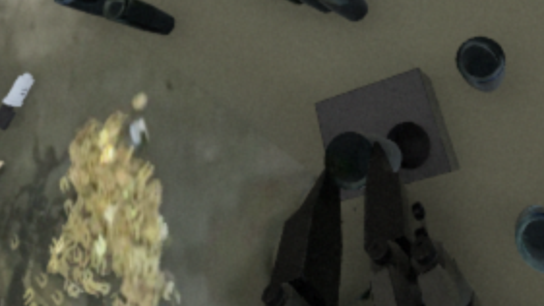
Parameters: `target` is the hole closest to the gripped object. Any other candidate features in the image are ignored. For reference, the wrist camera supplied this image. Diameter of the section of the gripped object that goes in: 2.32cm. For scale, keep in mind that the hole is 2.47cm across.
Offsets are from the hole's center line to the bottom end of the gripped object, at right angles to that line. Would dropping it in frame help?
No

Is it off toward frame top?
No

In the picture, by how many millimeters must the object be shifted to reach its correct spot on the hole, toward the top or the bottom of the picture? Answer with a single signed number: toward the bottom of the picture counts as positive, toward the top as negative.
-6 mm

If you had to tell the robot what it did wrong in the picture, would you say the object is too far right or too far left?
I'd say it's too far left.

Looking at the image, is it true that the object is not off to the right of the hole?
Yes

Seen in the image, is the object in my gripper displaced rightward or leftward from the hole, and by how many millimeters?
Leftward, 12 mm
